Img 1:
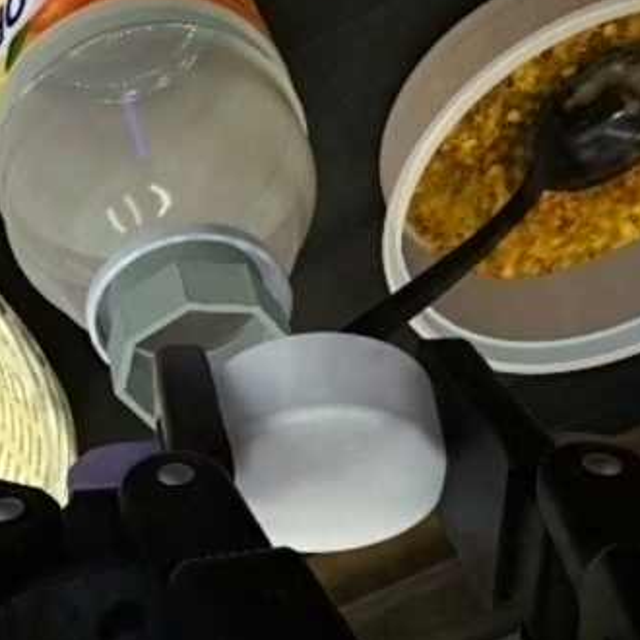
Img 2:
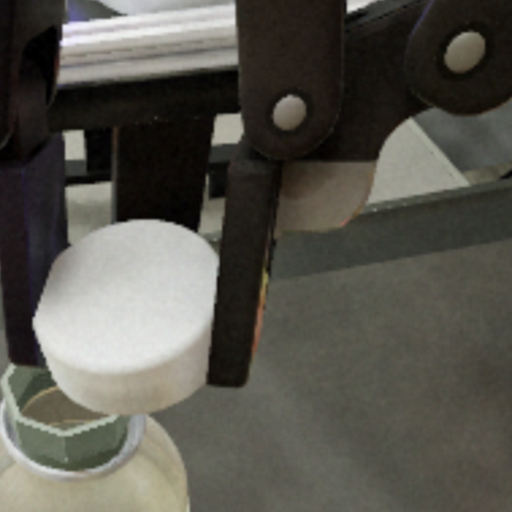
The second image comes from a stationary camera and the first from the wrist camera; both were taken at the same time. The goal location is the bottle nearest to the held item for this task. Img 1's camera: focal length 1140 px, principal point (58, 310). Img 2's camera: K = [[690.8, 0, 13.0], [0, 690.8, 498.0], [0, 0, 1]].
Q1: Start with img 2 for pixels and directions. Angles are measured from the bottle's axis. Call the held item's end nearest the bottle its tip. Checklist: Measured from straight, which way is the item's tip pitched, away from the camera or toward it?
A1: The tip is pitched 4° away from the camera.
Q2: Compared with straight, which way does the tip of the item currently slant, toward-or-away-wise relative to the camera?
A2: Away from the camera
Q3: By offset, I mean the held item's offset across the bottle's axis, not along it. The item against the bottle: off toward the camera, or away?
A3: toward the camera
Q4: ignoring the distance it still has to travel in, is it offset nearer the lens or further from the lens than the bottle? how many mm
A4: nearer the lens, 1 mm
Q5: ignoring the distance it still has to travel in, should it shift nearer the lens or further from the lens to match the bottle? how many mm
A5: further from the lens, 1 mm
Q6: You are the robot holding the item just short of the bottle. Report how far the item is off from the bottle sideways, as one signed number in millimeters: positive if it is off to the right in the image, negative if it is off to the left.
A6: +13 mm
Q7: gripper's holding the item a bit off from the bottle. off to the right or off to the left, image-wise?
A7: to the right
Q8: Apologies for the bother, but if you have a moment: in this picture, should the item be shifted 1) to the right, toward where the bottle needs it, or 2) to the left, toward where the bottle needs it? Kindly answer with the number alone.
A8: 2
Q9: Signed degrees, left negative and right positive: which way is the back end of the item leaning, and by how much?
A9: -10°
